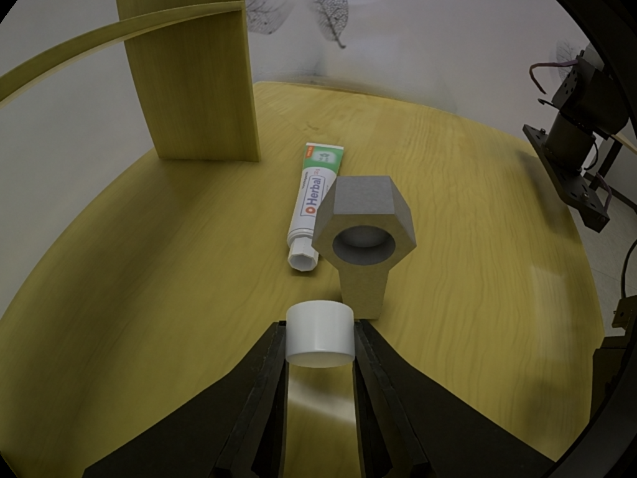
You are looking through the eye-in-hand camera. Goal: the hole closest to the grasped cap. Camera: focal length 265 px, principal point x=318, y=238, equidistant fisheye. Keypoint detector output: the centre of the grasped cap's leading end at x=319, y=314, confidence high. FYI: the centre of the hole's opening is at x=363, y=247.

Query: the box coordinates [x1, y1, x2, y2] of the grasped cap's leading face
[286, 299, 353, 326]

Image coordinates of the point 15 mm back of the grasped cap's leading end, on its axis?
x=320, y=352

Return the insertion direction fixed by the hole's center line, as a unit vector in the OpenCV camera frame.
[0.11, -0.76, 0.64]

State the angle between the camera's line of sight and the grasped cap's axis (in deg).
66 deg

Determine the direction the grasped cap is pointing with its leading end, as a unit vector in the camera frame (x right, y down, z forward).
[0.00, -0.76, 0.65]

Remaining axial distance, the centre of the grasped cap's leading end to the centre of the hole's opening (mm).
29 mm

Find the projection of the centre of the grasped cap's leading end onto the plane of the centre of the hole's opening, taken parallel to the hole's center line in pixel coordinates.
x=327, y=253

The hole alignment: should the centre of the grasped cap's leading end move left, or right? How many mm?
right, 16 mm

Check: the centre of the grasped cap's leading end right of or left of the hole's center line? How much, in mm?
left, 16 mm

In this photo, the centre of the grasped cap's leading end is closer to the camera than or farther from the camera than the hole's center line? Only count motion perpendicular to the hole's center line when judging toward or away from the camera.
farther

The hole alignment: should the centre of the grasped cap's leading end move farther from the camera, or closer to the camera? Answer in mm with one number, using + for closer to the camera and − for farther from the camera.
6

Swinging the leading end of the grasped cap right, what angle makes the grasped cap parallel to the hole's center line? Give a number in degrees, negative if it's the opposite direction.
6

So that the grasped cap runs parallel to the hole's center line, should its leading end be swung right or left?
right
